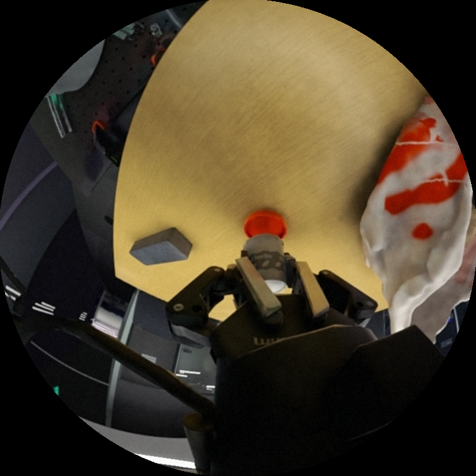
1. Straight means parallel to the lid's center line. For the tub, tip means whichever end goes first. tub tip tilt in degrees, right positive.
-8
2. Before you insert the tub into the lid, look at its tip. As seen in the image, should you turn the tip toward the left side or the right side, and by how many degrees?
The right side, 8 degrees
